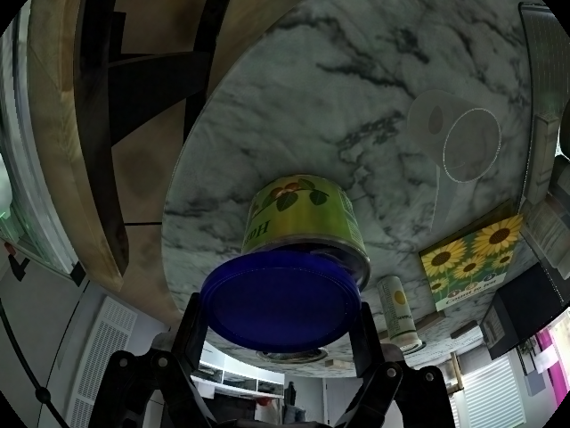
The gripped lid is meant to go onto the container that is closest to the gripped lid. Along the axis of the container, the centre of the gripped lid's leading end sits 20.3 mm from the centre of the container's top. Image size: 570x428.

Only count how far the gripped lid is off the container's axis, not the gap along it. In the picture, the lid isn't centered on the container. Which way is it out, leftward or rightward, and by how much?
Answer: Leftward, 14.5 mm
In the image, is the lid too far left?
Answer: Yes
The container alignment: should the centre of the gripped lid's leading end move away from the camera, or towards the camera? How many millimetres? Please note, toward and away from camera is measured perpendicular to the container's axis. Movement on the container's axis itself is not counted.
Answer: away, 5.9 mm
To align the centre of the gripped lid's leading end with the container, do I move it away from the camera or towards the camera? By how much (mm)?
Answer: away, 5.9 mm
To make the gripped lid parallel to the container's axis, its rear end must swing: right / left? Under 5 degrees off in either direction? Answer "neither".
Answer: neither
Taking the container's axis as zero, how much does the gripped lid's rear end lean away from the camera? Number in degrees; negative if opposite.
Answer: -8
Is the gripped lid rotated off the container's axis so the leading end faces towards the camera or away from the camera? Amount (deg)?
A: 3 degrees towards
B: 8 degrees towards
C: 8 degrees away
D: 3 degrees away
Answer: C
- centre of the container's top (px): (304, 284)
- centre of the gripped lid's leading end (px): (279, 309)
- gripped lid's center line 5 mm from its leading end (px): (279, 317)
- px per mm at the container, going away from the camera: 0.9
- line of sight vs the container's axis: 57 degrees
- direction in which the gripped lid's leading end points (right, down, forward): [0.01, -0.52, 0.85]
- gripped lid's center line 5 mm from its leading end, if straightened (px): (279, 318)
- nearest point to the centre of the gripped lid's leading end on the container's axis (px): (305, 314)
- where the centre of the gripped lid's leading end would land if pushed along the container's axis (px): (280, 279)
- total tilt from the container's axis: 8 degrees
